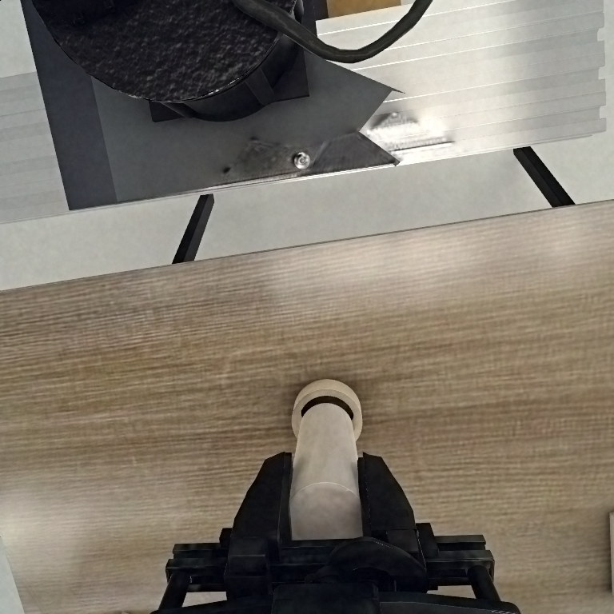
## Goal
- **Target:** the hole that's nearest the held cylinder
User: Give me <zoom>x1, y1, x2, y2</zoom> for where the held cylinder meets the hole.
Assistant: <zoom>150, 360, 400, 610</zoom>
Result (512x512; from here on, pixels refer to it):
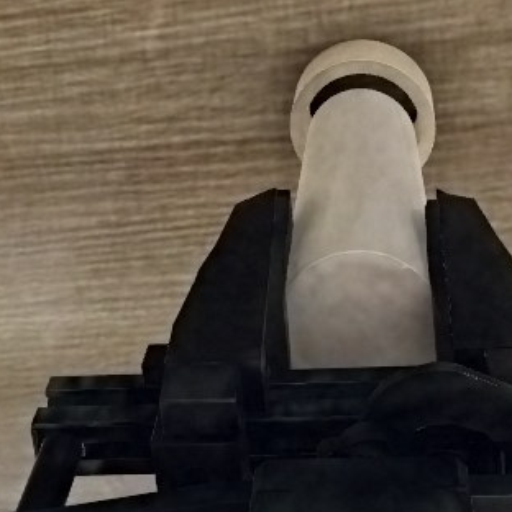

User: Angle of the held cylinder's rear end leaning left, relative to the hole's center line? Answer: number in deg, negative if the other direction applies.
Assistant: -1

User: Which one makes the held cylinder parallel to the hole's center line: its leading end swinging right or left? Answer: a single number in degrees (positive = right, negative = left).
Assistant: 1

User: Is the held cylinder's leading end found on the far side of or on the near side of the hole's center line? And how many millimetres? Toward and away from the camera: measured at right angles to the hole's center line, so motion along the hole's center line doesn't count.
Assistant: 0.2 mm to the near side

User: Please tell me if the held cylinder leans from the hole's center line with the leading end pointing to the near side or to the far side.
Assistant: Far side

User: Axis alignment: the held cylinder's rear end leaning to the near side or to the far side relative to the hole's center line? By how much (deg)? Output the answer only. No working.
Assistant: 7° to the near side
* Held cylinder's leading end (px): (361, 140)
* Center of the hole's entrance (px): (362, 128)
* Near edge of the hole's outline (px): (364, 73)
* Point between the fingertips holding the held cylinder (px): (359, 241)
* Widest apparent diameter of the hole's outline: 115 px
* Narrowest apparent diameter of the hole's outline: 106 px
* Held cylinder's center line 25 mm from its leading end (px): (361, 177)
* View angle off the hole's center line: 26°
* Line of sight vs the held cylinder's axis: 20°
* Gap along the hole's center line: 7.9 mm
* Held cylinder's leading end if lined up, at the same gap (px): (361, 141)
